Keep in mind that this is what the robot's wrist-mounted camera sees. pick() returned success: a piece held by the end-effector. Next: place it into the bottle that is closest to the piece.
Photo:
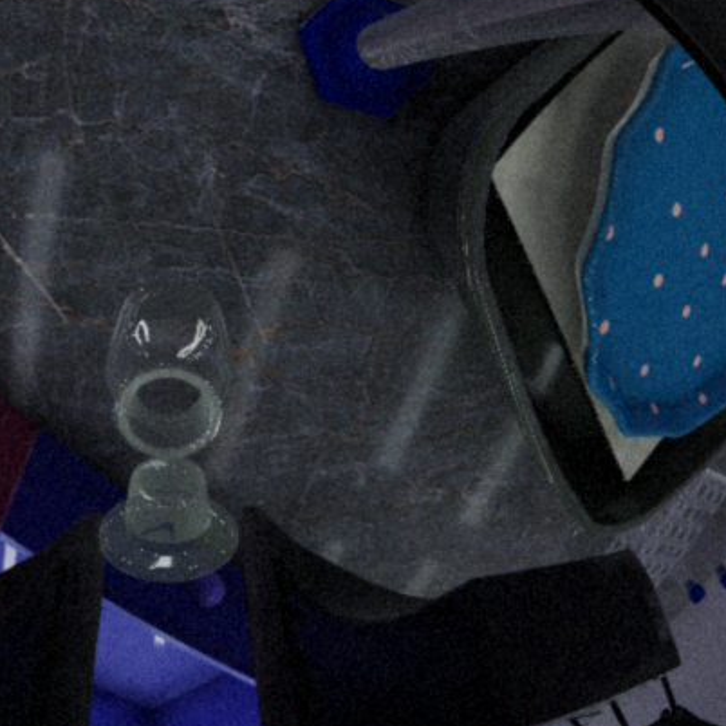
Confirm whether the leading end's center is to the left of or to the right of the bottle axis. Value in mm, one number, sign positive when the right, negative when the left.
0
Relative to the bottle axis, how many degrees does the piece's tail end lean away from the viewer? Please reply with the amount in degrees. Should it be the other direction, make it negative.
9.5
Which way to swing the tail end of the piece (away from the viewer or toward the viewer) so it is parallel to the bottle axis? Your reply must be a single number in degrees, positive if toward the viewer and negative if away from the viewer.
9.5
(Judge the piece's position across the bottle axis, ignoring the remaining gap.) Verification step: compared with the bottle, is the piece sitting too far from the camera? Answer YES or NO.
YES
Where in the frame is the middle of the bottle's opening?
[168, 415]
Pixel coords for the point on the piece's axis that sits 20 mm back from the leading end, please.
[168, 534]
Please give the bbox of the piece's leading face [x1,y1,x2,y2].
[130, 454, 205, 506]
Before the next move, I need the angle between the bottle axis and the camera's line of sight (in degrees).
29.9°
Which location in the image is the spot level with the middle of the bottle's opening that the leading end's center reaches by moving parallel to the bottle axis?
[168, 456]
